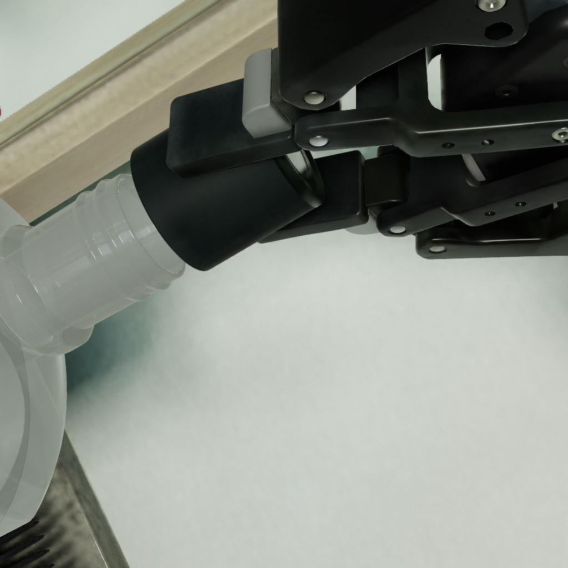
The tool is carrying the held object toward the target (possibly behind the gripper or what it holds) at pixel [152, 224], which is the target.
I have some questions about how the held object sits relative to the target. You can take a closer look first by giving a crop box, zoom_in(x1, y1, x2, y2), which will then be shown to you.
zoom_in(30, 110, 270, 350)
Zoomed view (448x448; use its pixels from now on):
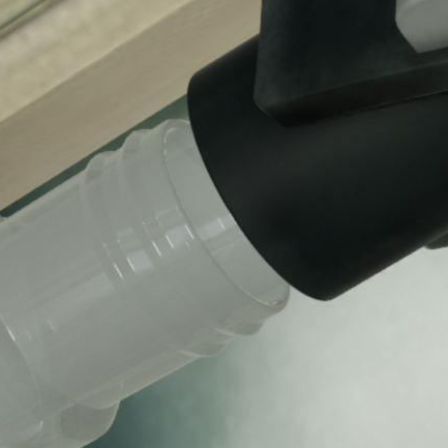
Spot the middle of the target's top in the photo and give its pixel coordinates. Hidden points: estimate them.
x=228, y=213
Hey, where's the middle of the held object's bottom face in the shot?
x=265, y=186
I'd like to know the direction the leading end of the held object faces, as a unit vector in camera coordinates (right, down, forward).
[-0.85, 0.46, 0.26]
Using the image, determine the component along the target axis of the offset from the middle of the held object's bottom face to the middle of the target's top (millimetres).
6.3 mm
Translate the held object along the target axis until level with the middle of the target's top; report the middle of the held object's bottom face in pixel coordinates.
x=232, y=206
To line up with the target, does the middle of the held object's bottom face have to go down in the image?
yes
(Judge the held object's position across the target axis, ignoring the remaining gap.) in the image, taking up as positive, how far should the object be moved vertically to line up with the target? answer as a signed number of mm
-0.7 mm
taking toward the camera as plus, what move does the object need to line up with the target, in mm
+3.5 mm
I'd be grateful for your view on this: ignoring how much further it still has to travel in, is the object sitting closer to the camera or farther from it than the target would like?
farther
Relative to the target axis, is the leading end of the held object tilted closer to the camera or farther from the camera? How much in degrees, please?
farther, 1 degree
